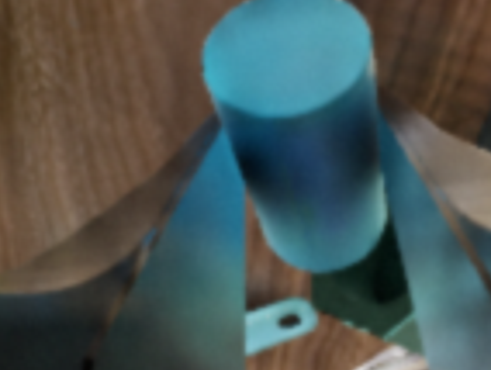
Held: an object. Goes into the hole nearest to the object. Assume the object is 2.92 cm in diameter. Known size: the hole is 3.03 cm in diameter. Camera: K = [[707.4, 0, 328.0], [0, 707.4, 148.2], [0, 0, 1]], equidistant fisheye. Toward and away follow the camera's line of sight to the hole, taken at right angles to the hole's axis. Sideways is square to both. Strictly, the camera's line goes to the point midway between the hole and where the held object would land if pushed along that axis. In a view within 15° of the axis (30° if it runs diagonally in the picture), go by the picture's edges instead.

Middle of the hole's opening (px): (378, 250)
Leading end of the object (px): (324, 216)
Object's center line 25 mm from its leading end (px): (310, 159)
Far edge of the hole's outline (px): (340, 224)
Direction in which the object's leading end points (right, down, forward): [0.10, 0.56, 0.82]
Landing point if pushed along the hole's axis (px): (378, 253)

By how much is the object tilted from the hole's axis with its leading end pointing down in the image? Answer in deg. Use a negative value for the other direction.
20

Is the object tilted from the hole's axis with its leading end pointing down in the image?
Yes

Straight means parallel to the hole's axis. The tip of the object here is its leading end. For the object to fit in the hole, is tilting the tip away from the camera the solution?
No

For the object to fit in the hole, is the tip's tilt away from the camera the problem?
Yes
